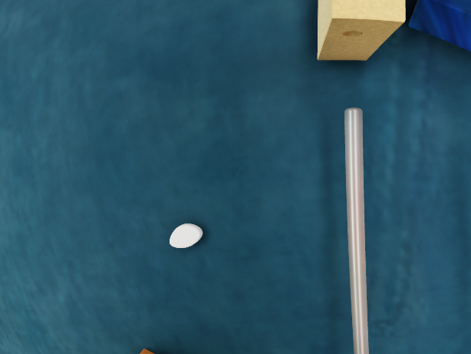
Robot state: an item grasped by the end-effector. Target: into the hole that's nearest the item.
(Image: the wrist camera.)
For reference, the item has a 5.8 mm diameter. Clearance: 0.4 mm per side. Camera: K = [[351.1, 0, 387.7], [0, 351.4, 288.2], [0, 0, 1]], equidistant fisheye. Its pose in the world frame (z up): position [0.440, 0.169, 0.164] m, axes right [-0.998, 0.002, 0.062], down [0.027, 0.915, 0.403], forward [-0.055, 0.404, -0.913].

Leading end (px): (353, 109)
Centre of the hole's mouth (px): (352, 33)
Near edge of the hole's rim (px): (352, 30)
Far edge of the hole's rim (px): (352, 36)
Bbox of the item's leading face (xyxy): [344, 107, 362, 110]
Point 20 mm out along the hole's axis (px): (352, 88)
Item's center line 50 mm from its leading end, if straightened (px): (356, 251)
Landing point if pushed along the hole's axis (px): (353, 32)
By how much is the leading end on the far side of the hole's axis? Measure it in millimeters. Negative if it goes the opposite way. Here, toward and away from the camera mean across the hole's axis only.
-2
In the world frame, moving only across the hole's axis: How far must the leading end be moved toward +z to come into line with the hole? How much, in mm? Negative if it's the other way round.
-2
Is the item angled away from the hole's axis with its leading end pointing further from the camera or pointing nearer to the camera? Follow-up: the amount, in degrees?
Further, 7°
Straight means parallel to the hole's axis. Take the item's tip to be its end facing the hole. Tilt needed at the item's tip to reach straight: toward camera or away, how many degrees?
Toward, 7°
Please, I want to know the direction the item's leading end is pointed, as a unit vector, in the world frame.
[0.01, -0.99, -0.11]
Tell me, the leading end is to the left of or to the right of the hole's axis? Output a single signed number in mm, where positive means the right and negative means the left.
0
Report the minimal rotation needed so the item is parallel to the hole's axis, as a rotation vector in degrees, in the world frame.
[-7, 0, 0]
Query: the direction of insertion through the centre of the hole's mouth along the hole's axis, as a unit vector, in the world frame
[0.00, -1.00, 0.00]
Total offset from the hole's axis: 2 mm
